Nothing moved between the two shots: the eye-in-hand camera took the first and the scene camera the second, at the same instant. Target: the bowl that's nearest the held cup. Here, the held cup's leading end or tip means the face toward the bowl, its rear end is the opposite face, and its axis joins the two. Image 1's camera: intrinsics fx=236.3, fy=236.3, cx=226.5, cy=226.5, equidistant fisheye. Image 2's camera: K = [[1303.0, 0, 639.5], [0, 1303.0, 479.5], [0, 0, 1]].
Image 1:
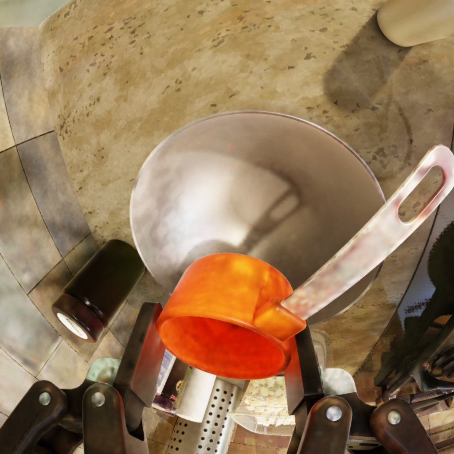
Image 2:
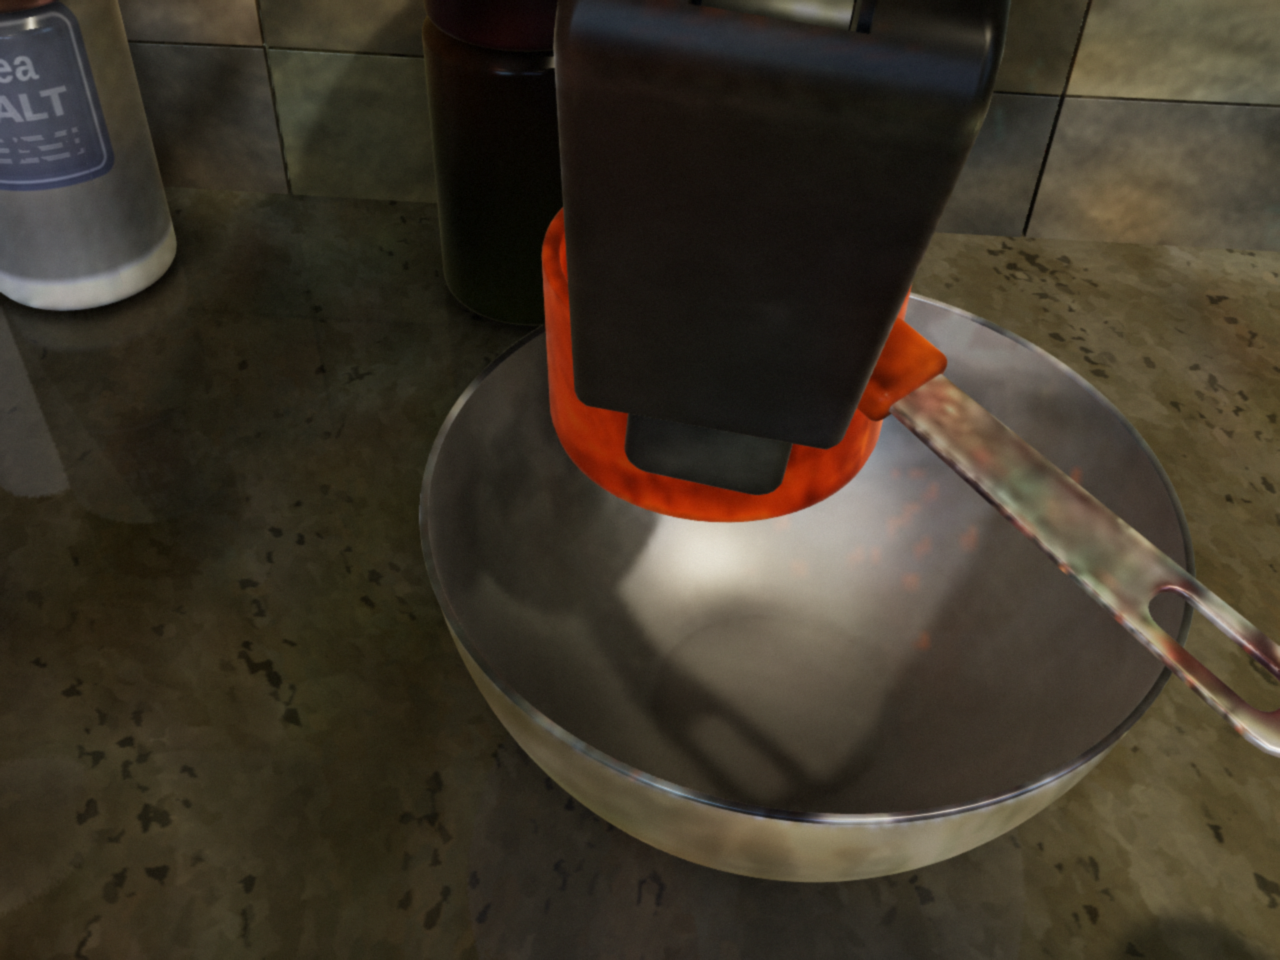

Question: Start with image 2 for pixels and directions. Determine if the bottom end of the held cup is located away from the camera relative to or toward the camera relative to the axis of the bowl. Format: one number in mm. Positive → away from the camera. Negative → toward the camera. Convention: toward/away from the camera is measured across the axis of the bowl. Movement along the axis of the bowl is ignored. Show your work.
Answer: Image 2: leading end at (713, 418), bowl at (802, 488)
Image 1: leading end at (237, 293), bowl at (251, 256)
Let g be the gap along the axis, d the offset away from image 2's camera, and s the offset to the right in image 2
s ≈ -15.4 mm
In image 2 it looks 8.7 mm out along the axis: 0.73 g + 0.68 d + 0.03 s = 8.7
In image 1 it looks -1.8 mm across the axis (right is positive): -0.99 d - 0.16 s = -1.8
Solving: g = 8.5 mm, d = 4.3 mm
Answer: 4.3
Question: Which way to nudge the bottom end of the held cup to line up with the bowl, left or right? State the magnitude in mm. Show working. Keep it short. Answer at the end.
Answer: Leading end at (713, 418), bowl at (802, 488)
Gap along the axis ≈ 8.6 mm
Pushed straight in, it lands at (710, 458)
Its miss has a component of 95.2 px left
Scale that way ≈ 6.18 px/mm
Offset = 95.2 / 6.18 = 15.4 mm
Answer: 15.4 mm right
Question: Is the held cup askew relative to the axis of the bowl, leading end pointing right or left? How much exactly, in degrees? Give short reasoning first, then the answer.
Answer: Leading end at (713, 418)
10 mm back along its center line: (717, 369)
If it were straight, that would be at (718, 369)
The difference has a component of 0.6 px left
At about 6.48 px/mm, that's 0.6 / 6.48 = 0.1 mm
Its rear end leans asin(0.1 / 10) = 1° that way, so its leading end points right
Answer: 1 degree right
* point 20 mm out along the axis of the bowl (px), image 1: (242, 290)
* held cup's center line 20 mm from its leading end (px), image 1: (227, 328)
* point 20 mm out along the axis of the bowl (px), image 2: (817, 392)
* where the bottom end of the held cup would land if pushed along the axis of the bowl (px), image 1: (241, 279)
